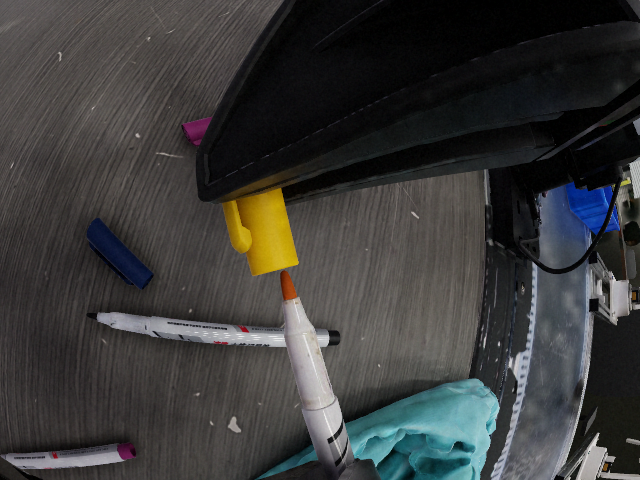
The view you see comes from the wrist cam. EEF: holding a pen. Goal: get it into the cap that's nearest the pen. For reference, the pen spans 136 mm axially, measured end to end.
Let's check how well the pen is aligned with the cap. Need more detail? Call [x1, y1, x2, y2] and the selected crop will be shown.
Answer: [180, 230, 340, 390]
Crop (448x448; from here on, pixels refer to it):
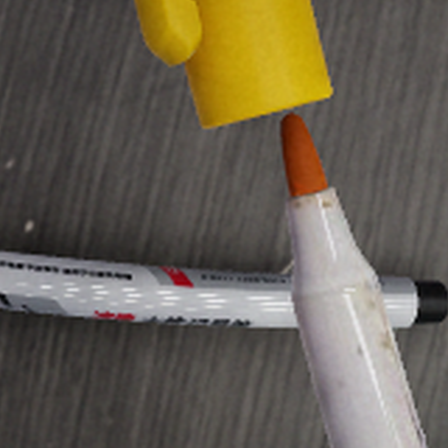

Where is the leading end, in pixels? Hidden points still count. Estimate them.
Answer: (289, 113)

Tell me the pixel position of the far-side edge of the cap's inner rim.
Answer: (268, 112)

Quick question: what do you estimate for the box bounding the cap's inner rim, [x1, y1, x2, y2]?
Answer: [212, 98, 322, 127]

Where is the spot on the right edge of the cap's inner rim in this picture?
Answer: (323, 98)

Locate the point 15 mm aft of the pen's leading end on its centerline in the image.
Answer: (330, 274)

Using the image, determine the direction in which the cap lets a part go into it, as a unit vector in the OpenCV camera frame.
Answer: [-0.26, -0.96, 0.06]

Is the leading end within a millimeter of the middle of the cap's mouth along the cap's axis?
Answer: yes

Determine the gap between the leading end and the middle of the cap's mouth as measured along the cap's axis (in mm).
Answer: 1 mm

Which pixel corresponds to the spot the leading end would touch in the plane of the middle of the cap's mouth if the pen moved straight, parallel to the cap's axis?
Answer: (287, 106)

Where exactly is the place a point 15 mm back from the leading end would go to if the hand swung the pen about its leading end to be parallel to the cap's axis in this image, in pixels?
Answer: (333, 271)
